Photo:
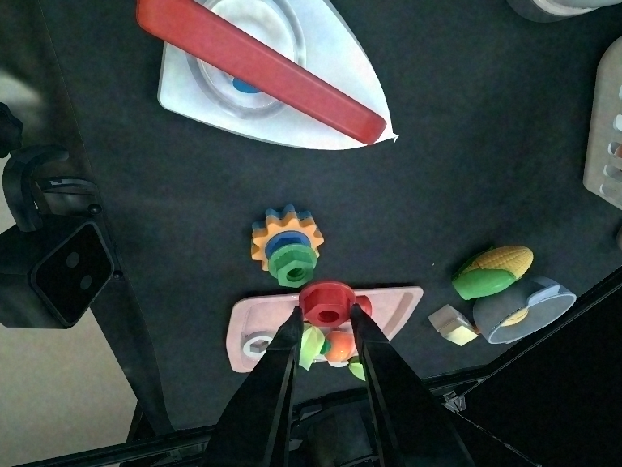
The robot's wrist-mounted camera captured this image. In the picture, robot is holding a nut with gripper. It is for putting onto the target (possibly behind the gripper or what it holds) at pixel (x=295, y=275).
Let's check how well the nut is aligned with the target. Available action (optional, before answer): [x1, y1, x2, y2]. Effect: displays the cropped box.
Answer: [230, 220, 370, 360]
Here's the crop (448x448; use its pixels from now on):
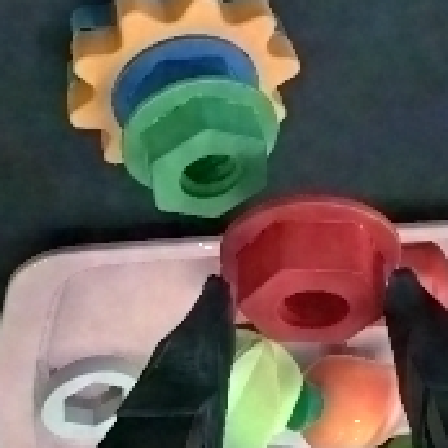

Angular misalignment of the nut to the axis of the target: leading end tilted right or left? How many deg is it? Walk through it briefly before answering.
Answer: Leading end at (309, 249)
10 mm back along its center line: (312, 297)
If it were straight, that would be at (325, 294)
The difference has a component of 13.4 px left
At about 5.53 px/mm, that's 13.4 / 5.53 = 2.4 mm
Its tail end leans asin(2.4 / 10) = 14° that way, so its leading end points right
Final answer: 14° right

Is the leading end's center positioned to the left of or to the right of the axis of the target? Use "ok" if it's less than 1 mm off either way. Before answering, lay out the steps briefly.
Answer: Leading end at (309, 249), target at (210, 177)
Gap along the axis ≈ 19.8 mm
Pushed straight on, it lands at (282, 172)
Its miss has a component of 70.8 px right
Scale that way ≈ 4.83 px/mm
Offset = 70.8 / 4.83 = 14.7 mm
Final answer: right

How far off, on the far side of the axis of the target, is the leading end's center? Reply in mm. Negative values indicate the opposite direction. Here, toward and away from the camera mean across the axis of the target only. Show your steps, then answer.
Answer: Leading end at (309, 249), target at (210, 177)
Gap along the axis ≈ 19.8 mm
Pushed straight on, it lands at (282, 172)
Its miss has a component of 17.0 px to the far side
Scale that way ≈ 3.15 px/mm
Offset = 17.0 / 3.15 = 5.4 mm
Final answer: 5.4

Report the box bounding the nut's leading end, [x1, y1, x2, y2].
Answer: [219, 193, 400, 297]

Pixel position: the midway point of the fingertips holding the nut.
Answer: (306, 275)

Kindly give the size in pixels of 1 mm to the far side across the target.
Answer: 3.2

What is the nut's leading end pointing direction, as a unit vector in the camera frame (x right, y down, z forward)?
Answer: [0.00, -0.66, 0.75]

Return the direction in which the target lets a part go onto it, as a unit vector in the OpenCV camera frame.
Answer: [-0.24, -0.61, 0.76]

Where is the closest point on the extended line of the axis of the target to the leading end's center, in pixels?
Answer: (230, 257)
